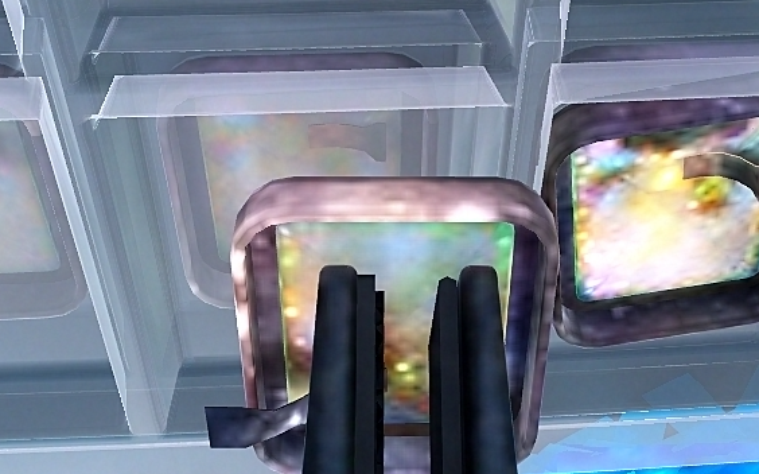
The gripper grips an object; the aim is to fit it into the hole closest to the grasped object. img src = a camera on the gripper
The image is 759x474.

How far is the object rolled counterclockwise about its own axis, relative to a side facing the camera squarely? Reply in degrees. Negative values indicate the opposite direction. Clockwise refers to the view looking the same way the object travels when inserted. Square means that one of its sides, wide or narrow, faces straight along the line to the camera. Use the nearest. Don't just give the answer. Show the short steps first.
Across its leading end, its midline runs from [249, 313] to [538, 312]
Square to the camera, that would run from [249, 316] to [538, 310]
So it's rolled about 1° clockwise
=> -1
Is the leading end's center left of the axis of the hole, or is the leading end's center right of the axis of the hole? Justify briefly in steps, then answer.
Leading end at [394, 313], hole at [311, 294]
Gap along the axis ≈ 6.4 mm
Pushed straight in, it lands at [391, 277]
Its miss has a component of 80.5 px right
Scale that way ≈ 7.19 px/mm
Offset = 80.5 / 7.19 = 11.2 mm
=> right
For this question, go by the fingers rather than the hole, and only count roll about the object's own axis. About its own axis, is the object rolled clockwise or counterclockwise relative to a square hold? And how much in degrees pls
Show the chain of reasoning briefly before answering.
Across its leading end, its midline runs from [249, 313] to [538, 312]
Square in the fingers, that would run from [249, 312] to [538, 313]
So it's rolled about 1° counterclockwise
=> counterclockwise, 1°
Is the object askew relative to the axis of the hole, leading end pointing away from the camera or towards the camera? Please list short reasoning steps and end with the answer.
If it were straight, the object would be seen about 50° from end-on
It's seen about 40° from end-on
Its back end leans 50 - 40 = 10° towards the camera, so its leading end points away from the camera
=> away
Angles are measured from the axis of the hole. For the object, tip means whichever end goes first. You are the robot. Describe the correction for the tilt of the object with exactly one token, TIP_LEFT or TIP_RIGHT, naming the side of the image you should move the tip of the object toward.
TIP_LEFT
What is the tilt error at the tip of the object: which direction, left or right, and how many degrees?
Right, 3°
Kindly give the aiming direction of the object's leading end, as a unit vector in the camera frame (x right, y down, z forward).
[-0.04, -0.60, 0.80]
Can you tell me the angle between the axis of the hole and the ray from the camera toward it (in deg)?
49°
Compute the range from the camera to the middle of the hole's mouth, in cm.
14.9 cm
